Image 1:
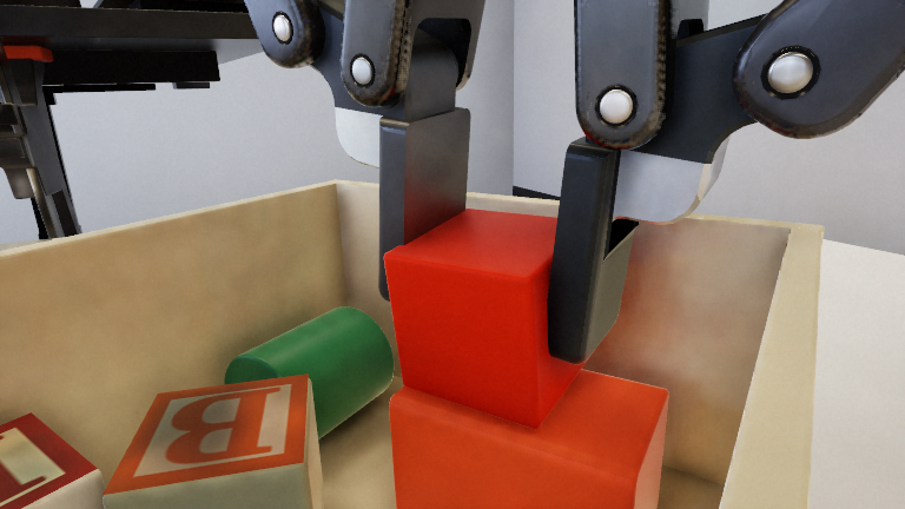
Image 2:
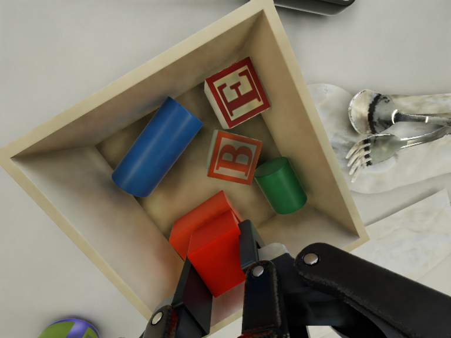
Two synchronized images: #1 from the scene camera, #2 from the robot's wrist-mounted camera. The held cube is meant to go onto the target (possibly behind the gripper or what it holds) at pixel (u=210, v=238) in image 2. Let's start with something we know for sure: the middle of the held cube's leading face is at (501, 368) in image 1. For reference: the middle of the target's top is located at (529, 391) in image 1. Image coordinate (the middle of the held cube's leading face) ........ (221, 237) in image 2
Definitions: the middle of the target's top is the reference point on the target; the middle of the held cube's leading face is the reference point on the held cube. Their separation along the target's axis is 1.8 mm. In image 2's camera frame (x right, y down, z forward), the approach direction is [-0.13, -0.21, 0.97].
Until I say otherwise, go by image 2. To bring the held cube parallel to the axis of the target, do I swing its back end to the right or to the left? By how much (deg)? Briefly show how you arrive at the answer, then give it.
Leading end at (221, 237)
20 mm back along its center line: (224, 253)
If it were straight, that would be at (225, 256)
The difference has a component of 0.9 px to the left
At about 1.76 px/mm, that's 0.9 / 1.76 = 0.5 mm
Its back end leans asin(0.5 / 20) = 1° that way, so its leading end points to the right
=> right, 1 degree

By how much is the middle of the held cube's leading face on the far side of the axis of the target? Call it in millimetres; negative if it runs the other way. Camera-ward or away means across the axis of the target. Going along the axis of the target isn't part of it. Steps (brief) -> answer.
Image 2: leading end at (221, 237), target at (210, 238)
Image 1: leading end at (501, 368), target at (529, 391)
Let g be the gap along the axis, d the offset away from image 2's camera, and s the offset to the right in image 2
s ≈ 7.9 mm
In image 2 it looks 0.1 mm out along the axis: 0.54 g + 0.84 d - 0.05 s = 0.1
In image 1 it looks 4.4 mm out along the axis: 0.86 g + 0.34 d + 0.39 s = 4.4
Solving: g = 1.7 mm, d = -0.5 mm
=> -0.5

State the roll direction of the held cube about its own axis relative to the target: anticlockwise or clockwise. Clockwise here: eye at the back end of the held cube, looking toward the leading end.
clockwise

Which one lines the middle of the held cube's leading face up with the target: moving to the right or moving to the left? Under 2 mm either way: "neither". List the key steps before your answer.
Leading end at (221, 237), target at (210, 238)
Gap along the axis ≈ 1.8 mm
Pushed straight on, it lands at (221, 235)
Its miss has a component of 11.7 px to the right
Scale that way ≈ 1.47 px/mm
Offset = 11.7 / 1.47 = 8.0 mm
=> left

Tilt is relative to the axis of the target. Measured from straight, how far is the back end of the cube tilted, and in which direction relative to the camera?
6°, toward the camera

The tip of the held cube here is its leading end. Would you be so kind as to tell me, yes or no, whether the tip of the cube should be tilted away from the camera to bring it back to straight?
No

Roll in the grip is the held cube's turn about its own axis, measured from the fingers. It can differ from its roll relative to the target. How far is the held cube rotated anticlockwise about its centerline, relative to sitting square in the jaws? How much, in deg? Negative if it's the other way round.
-1
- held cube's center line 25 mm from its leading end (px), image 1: (493, 256)
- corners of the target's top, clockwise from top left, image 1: (386, 397), (460, 337), (671, 386), (637, 476)
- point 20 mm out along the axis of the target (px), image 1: (531, 296)
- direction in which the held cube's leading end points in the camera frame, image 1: [0.10, 0.92, 0.37]
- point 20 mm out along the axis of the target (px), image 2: (211, 258)
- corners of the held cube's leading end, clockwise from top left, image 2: (191, 231), (230, 208), (250, 242), (213, 265)
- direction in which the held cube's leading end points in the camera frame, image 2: [-0.09, -0.12, 0.99]
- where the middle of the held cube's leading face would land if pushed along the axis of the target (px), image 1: (501, 375)

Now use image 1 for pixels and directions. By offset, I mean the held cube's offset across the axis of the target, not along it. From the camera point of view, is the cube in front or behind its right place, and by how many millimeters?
Behind, 5.7 mm

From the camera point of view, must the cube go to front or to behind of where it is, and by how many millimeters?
To front, 5.7 mm
